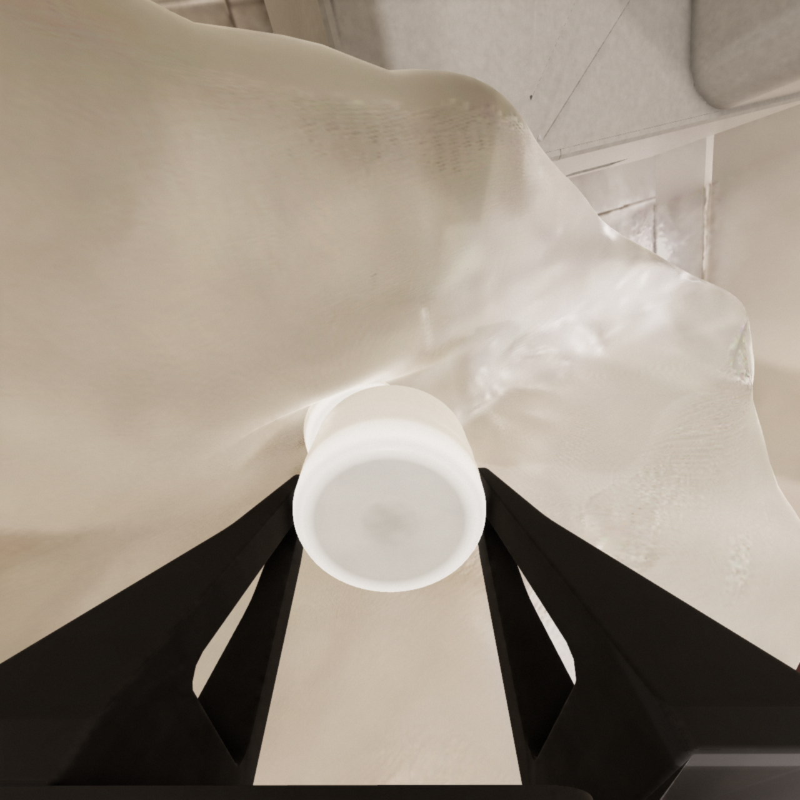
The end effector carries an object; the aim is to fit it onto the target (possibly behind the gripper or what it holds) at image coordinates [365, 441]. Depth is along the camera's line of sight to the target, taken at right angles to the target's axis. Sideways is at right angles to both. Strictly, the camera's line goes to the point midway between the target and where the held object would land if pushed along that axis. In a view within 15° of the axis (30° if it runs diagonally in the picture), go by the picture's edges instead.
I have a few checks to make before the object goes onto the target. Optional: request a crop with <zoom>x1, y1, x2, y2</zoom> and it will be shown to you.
<zoom>200, 280, 520, 600</zoom>
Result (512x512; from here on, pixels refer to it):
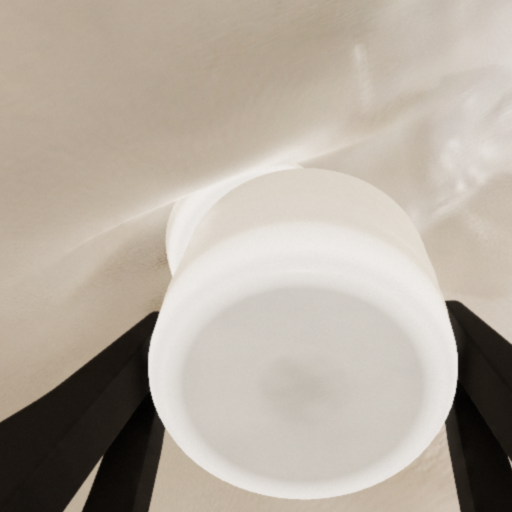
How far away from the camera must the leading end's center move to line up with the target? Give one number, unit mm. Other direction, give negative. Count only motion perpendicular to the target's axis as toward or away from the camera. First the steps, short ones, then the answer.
Leading end at (306, 283), target at (265, 258)
Gap along the axis ≈ 39.7 mm
Pushed straight on, it lands at (267, 223)
Its miss has a component of 29.1 px closer to the camera
Scale that way ≈ 3.2 px/mm
Offset = 29.1 / 3.2 = 9.1 mm
Answer: 9.1
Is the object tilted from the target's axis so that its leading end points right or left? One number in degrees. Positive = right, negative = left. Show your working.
Leading end at (306, 283)
30 mm back along its center line: (303, 373)
If it were straight, that would be at (354, 358)
The difference has a component of 51.7 px left
At about 5.89 px/mm, that's 51.7 / 5.89 = 8.8 mm
Its tail end leans asin(8.8 / 30) = 17° that way, so its leading end points right
Answer: 17
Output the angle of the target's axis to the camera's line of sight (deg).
26
